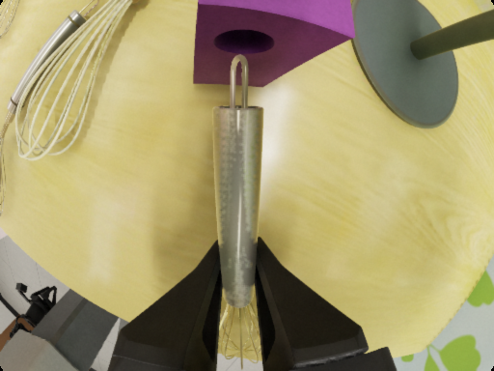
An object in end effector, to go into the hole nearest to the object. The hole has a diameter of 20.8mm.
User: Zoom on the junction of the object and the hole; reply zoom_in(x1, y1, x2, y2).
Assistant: zoom_in(120, 30, 350, 260)
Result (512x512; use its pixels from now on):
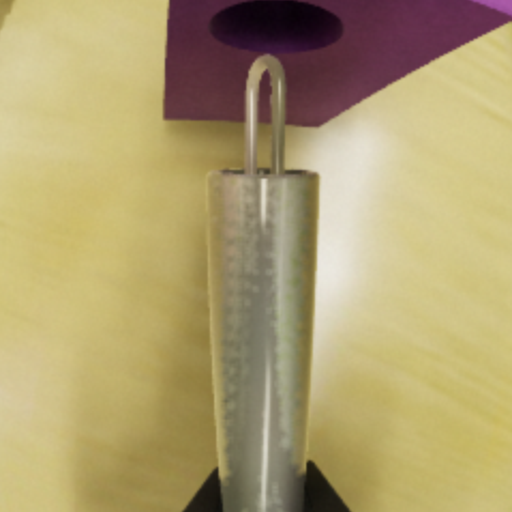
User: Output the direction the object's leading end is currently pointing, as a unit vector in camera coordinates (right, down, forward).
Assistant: [0.02, -0.91, -0.42]
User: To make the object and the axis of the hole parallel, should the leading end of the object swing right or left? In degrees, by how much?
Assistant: 1° right
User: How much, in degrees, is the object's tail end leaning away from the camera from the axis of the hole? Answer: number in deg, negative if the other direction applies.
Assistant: +11
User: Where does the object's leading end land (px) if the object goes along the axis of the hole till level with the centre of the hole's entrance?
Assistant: (266, 28)
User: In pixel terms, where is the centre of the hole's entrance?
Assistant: (276, 29)
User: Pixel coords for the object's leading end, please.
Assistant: (265, 55)
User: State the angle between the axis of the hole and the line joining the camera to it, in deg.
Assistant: 65
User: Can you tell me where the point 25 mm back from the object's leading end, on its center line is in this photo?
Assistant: (263, 211)
